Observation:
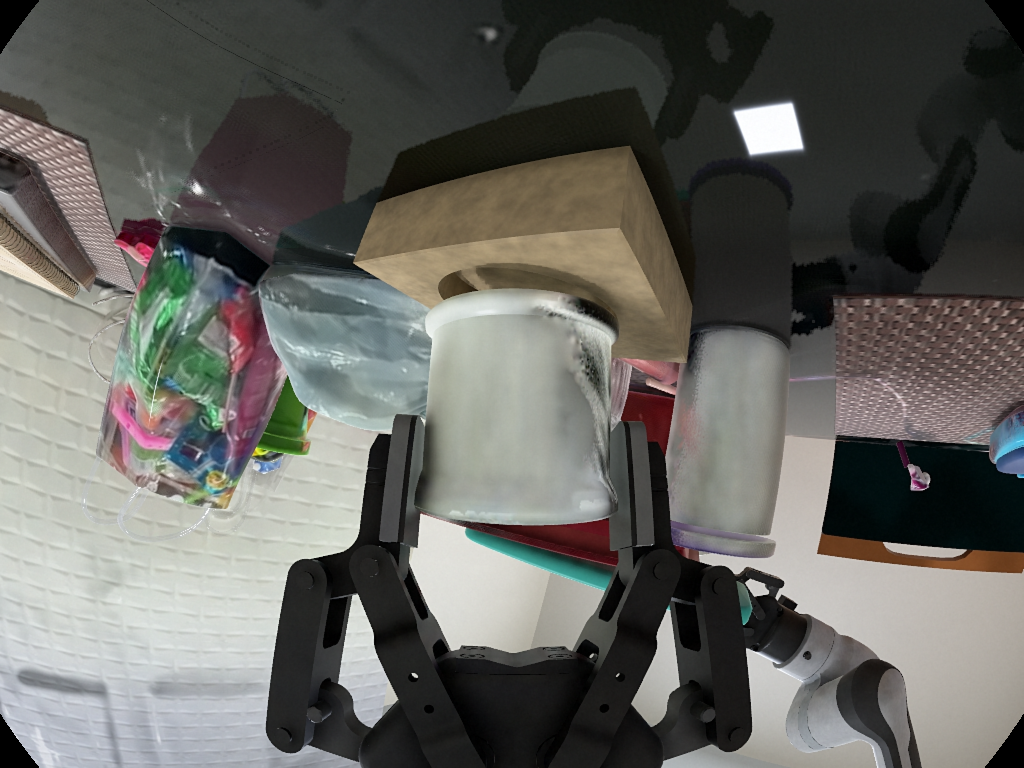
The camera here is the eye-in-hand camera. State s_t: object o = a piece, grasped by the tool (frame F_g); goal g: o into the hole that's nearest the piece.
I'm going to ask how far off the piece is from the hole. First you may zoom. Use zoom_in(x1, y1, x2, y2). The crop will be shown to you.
zoom_in(230, 90, 700, 560)
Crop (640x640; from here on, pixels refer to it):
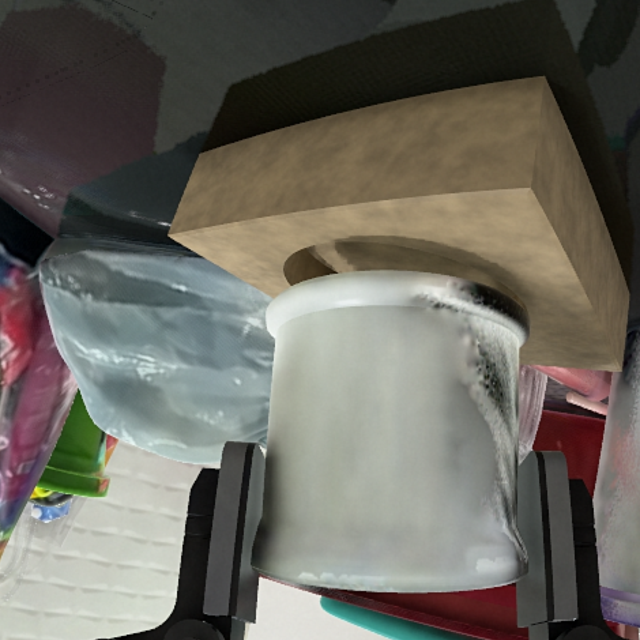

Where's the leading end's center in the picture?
(398, 317)

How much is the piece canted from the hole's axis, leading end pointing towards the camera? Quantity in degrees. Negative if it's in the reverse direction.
0

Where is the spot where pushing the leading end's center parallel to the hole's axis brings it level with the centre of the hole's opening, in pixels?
(404, 290)

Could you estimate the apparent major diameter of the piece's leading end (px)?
261

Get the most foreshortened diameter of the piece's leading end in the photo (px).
81

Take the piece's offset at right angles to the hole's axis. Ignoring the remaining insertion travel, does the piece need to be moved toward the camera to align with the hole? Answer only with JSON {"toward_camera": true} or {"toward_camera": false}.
{"toward_camera": false}

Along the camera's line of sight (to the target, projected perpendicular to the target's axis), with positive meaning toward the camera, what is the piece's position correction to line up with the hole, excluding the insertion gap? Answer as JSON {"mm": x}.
{"mm": -7.4}

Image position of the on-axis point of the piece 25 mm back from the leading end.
(393, 417)

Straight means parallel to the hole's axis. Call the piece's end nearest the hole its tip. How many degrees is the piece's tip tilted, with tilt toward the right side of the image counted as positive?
-10°

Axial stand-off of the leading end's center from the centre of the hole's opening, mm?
7.4 mm
